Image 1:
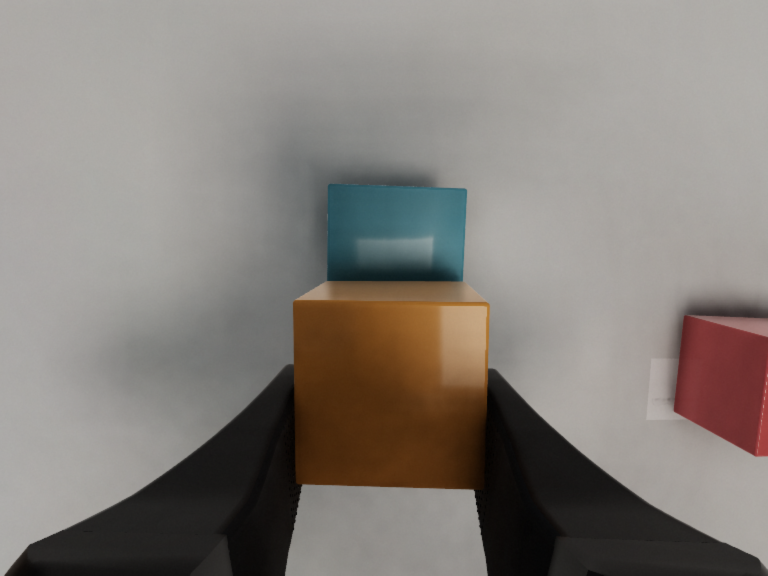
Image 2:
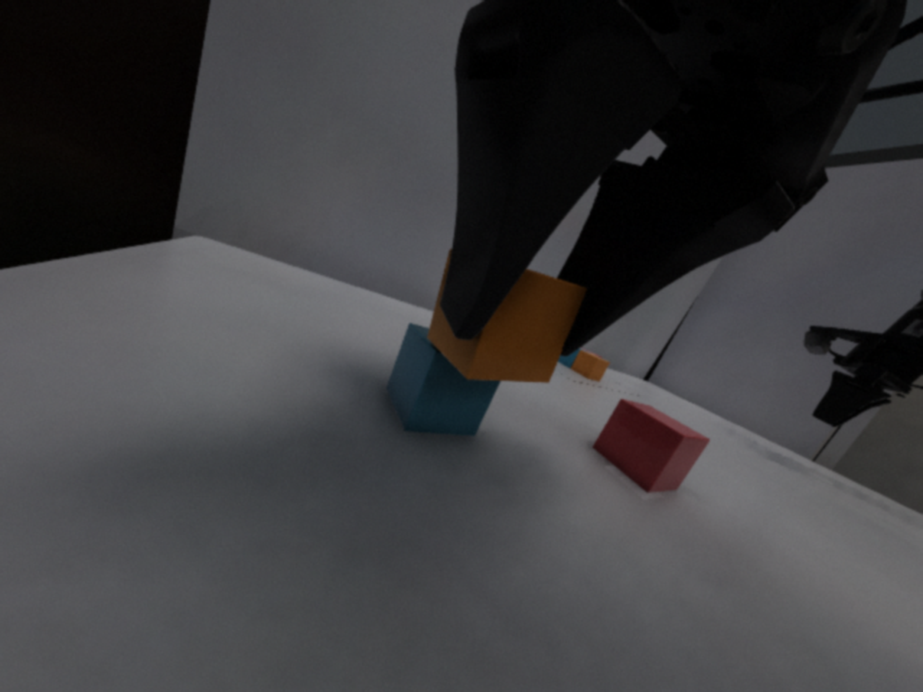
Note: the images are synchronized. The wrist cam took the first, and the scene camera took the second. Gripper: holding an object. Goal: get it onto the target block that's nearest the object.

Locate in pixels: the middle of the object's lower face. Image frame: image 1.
[394, 349]
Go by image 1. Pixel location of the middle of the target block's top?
[396, 255]
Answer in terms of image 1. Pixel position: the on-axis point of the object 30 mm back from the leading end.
[390, 382]
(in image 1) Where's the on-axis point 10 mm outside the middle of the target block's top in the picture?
[400, 257]
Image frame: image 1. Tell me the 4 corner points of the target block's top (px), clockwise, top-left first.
[327, 182], [468, 187], [462, 325], [325, 323]
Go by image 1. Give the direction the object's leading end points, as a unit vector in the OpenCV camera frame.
[0.05, -0.12, 0.99]
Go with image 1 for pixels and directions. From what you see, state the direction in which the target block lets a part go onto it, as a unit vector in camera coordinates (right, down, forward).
[-0.08, -0.11, 0.99]
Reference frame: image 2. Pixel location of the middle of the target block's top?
[456, 344]
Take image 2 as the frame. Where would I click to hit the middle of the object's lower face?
[484, 359]
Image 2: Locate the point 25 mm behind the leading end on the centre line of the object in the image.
[502, 303]
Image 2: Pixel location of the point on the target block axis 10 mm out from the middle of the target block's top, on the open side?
[463, 326]
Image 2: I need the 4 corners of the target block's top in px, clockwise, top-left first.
[408, 321], [470, 339], [507, 368], [435, 351]
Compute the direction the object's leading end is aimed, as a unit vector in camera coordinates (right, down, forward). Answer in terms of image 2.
[-0.27, 0.92, 0.28]
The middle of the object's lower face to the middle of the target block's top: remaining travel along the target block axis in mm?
3.6 mm
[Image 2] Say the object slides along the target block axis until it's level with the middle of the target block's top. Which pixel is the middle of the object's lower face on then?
[481, 366]
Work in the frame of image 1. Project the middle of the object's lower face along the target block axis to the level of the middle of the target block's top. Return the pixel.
[393, 346]
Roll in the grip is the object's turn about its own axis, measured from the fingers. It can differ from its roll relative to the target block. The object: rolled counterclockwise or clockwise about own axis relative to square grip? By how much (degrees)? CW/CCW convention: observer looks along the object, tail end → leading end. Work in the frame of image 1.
counterclockwise, 1 deg
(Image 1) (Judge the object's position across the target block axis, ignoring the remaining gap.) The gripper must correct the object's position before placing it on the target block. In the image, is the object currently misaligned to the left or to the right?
To the left
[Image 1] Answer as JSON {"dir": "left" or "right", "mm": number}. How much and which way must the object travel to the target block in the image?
{"dir": "right", "mm": 1.0}
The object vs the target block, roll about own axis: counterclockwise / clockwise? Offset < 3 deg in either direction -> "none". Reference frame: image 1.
none
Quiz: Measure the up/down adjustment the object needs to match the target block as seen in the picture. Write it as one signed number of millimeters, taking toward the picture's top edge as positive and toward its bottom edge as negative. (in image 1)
+26.9 mm
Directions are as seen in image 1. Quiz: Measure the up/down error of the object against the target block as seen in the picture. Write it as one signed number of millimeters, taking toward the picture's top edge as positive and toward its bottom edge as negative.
-26.9 mm
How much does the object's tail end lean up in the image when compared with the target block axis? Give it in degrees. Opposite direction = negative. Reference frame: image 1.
0
